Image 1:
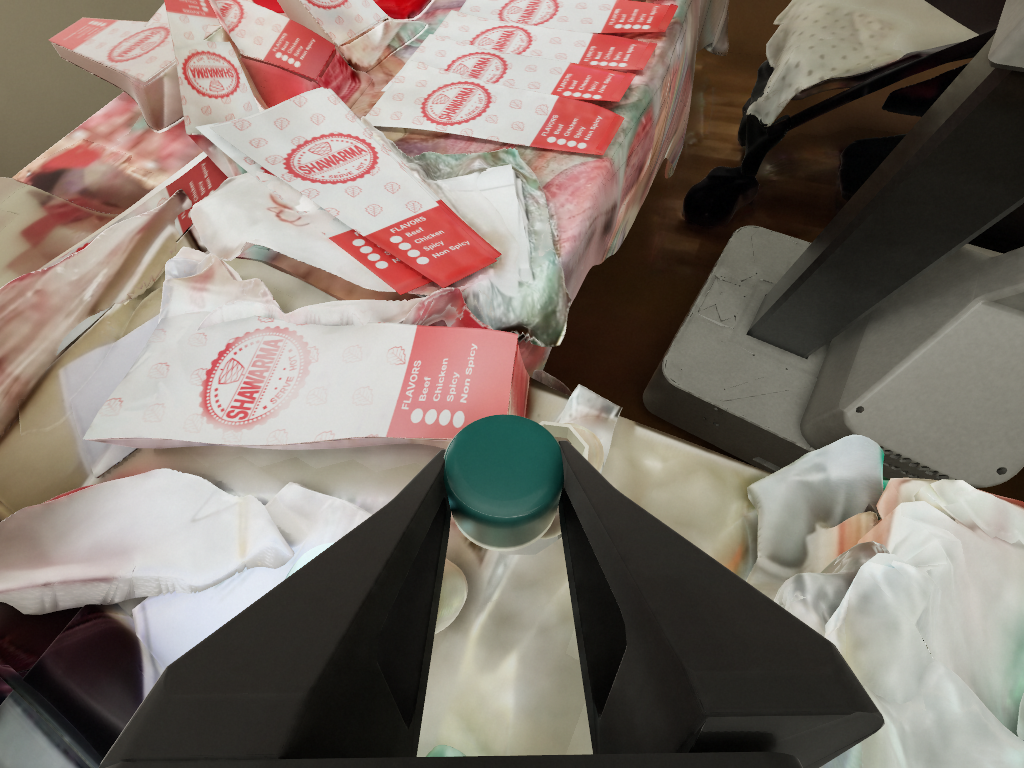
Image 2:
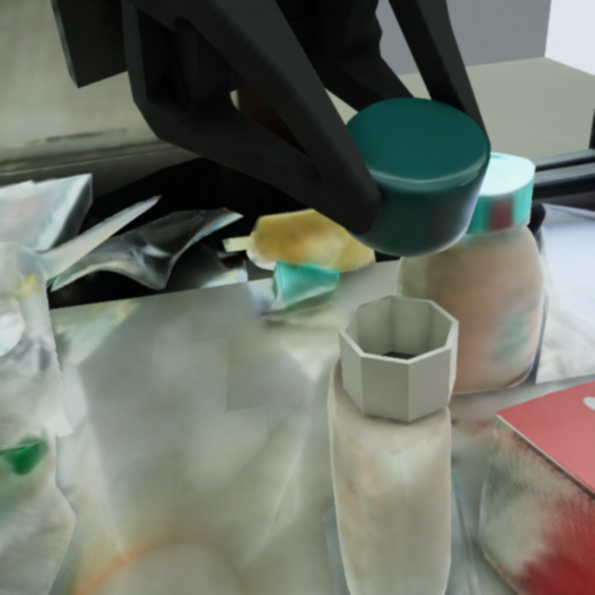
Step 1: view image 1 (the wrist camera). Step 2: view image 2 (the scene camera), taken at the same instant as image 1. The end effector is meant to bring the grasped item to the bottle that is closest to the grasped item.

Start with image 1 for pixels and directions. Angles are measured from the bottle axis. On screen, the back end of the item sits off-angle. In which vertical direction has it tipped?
Up
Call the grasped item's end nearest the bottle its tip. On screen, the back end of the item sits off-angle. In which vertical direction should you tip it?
Down
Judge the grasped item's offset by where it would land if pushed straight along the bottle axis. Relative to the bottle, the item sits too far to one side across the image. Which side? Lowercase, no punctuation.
left
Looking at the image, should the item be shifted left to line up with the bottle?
No
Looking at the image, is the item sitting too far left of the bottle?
Yes
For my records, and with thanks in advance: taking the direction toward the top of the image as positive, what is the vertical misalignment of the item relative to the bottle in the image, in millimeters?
-17.4 mm
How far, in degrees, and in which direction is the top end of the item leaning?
7° to the right
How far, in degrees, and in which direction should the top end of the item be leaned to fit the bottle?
7° to the left
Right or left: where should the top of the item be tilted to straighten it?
left
